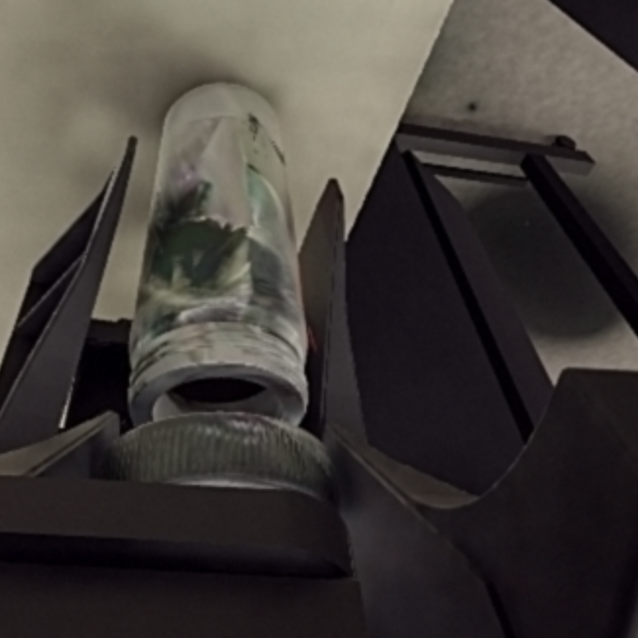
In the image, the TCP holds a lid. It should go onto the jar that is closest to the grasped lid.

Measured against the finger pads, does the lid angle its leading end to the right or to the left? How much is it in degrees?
Unclear from this view: probably between 18° left and 22° right. A closer look or another angle would help.
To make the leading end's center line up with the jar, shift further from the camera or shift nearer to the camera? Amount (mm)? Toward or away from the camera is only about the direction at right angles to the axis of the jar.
Further, 6.0 mm
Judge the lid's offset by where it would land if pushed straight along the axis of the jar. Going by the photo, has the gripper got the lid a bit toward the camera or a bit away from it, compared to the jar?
A bit toward the camera, 6.0 mm.
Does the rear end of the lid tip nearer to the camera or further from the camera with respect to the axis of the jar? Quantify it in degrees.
Further, 1°
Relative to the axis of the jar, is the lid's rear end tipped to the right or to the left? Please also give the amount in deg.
Left, 1°
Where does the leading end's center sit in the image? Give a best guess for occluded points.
(216, 470)
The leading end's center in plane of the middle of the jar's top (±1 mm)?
No
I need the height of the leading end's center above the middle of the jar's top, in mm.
14.0 mm
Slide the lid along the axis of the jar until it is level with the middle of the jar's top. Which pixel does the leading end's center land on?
(217, 401)
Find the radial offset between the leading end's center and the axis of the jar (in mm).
6.0 mm
